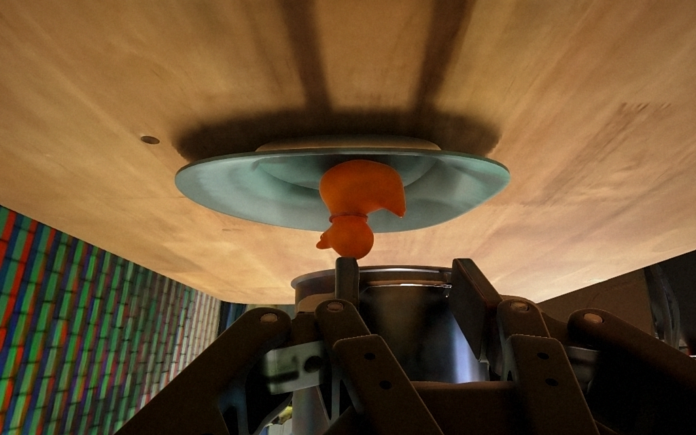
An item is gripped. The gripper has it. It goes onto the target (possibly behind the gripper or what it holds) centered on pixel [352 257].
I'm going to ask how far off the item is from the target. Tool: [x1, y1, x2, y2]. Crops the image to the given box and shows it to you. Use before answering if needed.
[200, 95, 540, 435]
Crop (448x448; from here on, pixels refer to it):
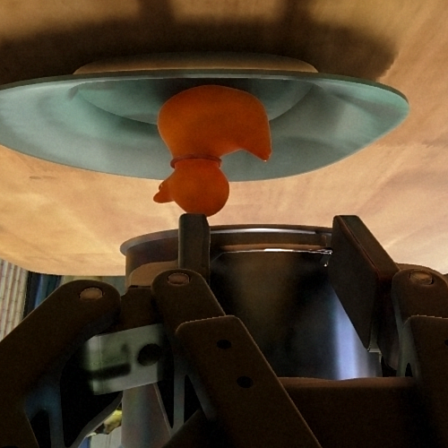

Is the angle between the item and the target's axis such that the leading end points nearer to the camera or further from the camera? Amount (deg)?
Nearer, 1 deg

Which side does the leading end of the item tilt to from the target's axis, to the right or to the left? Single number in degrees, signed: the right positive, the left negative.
0

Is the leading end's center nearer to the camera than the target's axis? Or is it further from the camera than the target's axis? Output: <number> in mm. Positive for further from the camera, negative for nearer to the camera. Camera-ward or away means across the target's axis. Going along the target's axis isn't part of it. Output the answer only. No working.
-9

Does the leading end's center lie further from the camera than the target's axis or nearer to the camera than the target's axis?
Nearer

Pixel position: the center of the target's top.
(201, 214)

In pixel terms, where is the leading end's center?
(245, 247)

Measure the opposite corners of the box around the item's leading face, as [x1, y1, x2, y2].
[119, 222, 375, 264]

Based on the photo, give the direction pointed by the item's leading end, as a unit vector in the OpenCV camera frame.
[-0.01, -0.95, 0.30]

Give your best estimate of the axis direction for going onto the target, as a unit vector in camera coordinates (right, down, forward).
[0.00, -0.95, 0.31]

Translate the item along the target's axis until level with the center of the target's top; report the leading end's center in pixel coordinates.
(244, 208)

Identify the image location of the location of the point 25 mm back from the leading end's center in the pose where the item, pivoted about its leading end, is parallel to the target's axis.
(247, 314)
